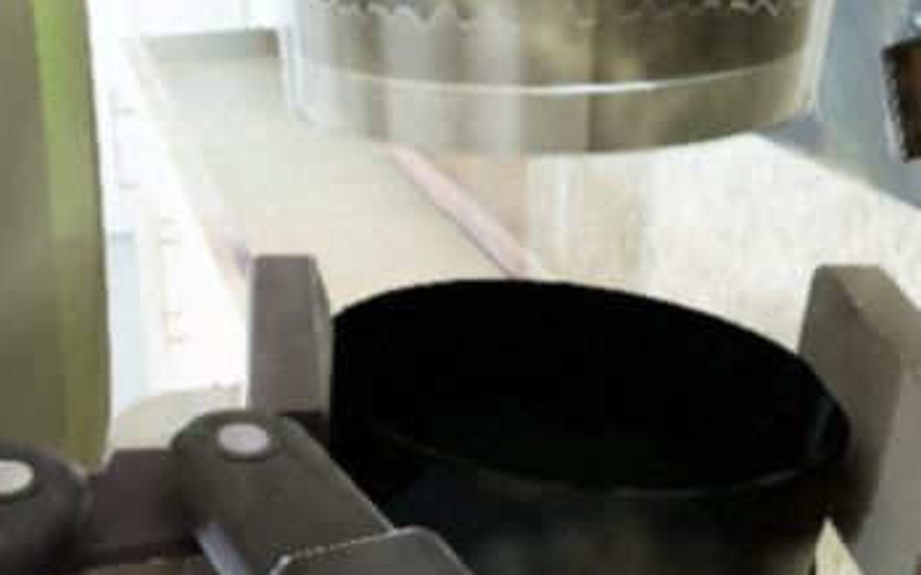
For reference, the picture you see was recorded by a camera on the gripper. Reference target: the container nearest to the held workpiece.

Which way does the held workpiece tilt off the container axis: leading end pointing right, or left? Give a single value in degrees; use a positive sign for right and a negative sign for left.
7
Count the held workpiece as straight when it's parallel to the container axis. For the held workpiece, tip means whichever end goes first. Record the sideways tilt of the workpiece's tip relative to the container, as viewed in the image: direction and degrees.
Right, 7°
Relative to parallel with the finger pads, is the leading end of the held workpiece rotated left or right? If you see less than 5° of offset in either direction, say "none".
none
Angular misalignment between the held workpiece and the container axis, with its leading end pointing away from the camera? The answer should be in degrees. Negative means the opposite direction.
-1
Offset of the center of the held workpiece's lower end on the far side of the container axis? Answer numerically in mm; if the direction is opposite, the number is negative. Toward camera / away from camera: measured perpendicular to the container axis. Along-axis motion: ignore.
2
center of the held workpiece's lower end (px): (572, 370)
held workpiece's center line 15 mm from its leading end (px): (552, 499)
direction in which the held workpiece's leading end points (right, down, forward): [0.05, -0.91, -0.42]
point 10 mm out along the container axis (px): (541, 200)
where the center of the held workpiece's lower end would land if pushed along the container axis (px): (579, 91)
